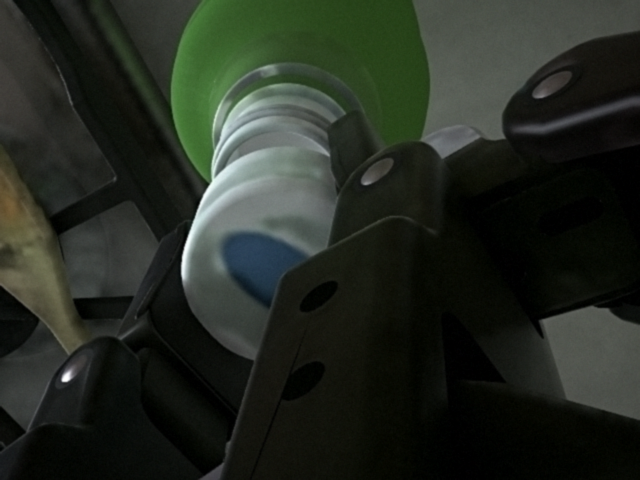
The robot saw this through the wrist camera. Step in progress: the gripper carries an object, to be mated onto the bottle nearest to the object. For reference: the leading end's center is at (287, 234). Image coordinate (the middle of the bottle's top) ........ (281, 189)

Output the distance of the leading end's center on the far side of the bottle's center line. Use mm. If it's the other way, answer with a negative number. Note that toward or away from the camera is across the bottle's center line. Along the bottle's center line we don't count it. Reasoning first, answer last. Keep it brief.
Leading end at (287, 234), bottle at (281, 189)
Gap along the axis ≈ 16.7 mm
Pushed straight on, it lands at (293, 193)
Its miss has a component of 1.8 px away from the camera
Scale that way ≈ 4.94 px/mm
Offset = 1.8 / 4.94 = 0.4 mm
So: 0.4
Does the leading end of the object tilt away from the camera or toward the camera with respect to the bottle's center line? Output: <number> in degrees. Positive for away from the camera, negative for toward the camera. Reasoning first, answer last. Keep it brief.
If it were straight, the object would be seen about 28° from end-on
It's seen about 22° from end-on
Its back end leans 28 - 22 = 6° toward the camera, so its leading end points away from the camera
So: 6
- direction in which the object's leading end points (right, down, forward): [-0.01, -0.39, 0.92]
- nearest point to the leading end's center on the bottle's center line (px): (273, 230)
